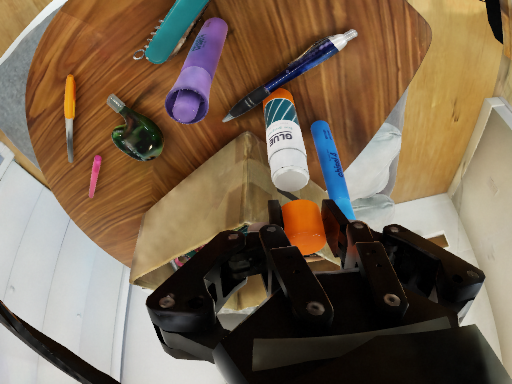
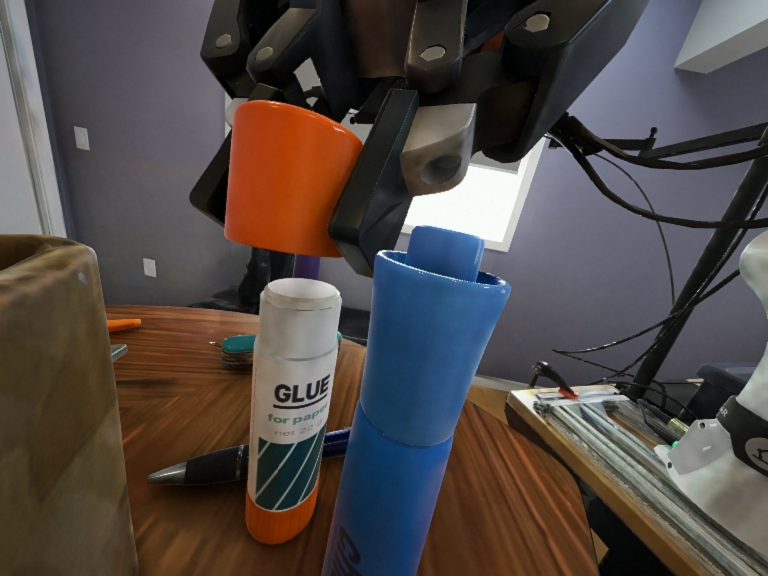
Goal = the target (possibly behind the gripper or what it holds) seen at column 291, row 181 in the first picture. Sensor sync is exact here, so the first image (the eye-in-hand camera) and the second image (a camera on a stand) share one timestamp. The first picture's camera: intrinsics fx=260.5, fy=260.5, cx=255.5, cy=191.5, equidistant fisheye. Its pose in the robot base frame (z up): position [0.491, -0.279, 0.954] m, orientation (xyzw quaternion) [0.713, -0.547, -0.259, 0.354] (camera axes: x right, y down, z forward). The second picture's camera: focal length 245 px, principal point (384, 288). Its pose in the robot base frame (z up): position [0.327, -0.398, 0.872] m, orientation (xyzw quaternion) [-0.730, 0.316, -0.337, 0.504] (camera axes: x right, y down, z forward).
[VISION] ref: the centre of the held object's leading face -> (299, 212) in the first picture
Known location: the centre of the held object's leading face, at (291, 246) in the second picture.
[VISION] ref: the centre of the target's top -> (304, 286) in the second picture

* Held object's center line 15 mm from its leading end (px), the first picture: (301, 231)
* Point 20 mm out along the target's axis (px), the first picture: (294, 207)
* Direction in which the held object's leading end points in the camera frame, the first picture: [-0.01, -0.75, 0.66]
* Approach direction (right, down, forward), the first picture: [-0.02, -0.79, 0.62]
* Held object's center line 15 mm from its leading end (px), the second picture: (298, 180)
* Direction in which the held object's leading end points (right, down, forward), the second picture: [-0.19, 0.96, 0.20]
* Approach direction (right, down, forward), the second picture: [-0.17, 0.95, 0.26]
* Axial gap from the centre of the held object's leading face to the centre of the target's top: 0.0145 m
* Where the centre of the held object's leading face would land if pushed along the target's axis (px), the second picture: (286, 301)
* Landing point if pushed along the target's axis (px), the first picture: (296, 194)

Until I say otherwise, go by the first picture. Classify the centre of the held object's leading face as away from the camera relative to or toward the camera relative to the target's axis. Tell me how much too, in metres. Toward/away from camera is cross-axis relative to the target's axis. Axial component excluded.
0.0146 m away

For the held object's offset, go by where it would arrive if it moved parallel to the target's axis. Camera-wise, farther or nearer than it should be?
Farther

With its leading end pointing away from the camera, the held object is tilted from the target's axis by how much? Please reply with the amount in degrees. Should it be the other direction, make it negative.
4
